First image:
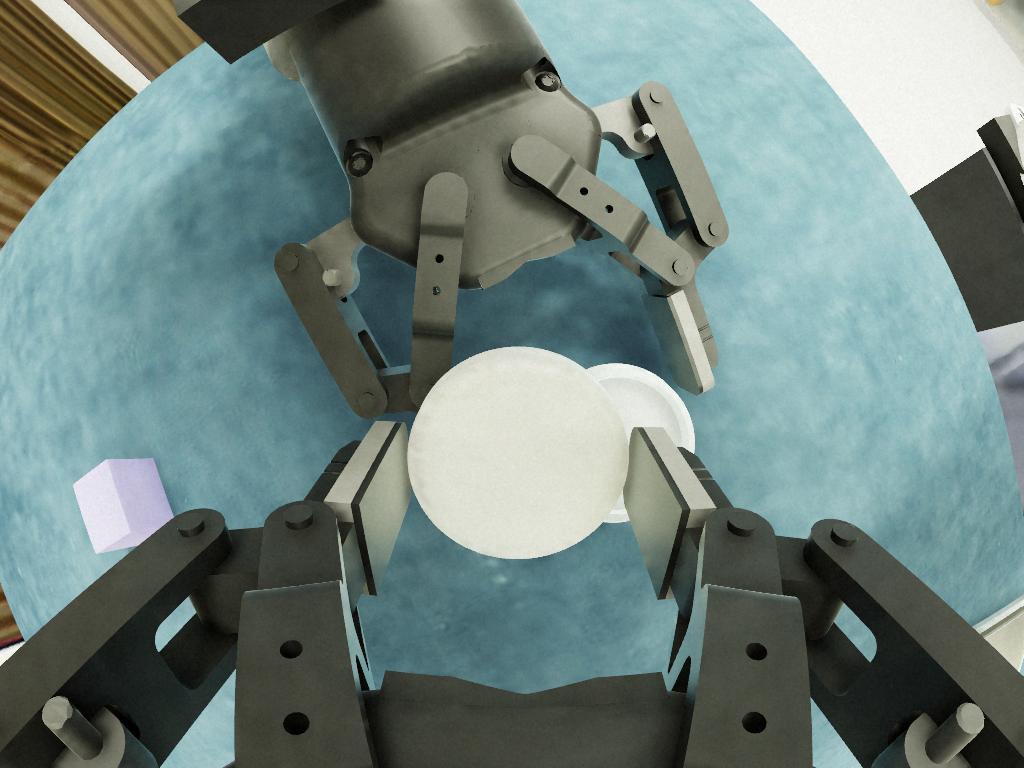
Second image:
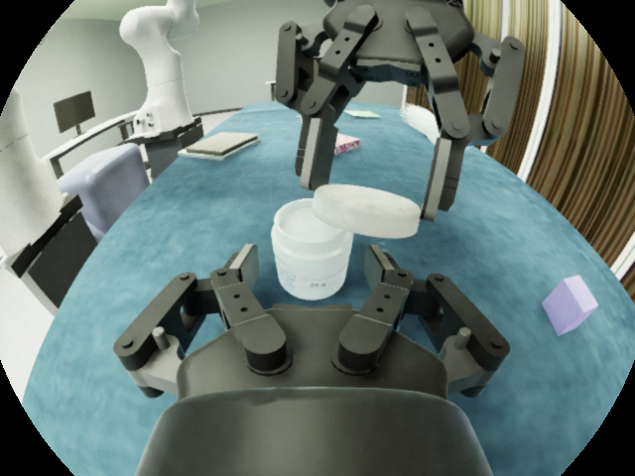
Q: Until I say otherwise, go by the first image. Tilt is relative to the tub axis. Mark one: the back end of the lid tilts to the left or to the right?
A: right

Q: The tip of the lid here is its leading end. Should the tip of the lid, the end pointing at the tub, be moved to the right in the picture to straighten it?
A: Yes

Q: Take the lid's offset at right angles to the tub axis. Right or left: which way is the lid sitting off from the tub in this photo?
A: left

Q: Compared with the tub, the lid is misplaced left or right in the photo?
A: Left

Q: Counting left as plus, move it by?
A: -30 mm

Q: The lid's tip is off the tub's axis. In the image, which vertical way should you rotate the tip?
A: Down

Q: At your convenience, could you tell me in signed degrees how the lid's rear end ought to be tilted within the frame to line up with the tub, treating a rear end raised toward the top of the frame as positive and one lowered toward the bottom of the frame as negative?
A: +19°

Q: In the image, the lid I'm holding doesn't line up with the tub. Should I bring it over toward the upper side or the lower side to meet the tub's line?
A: upper
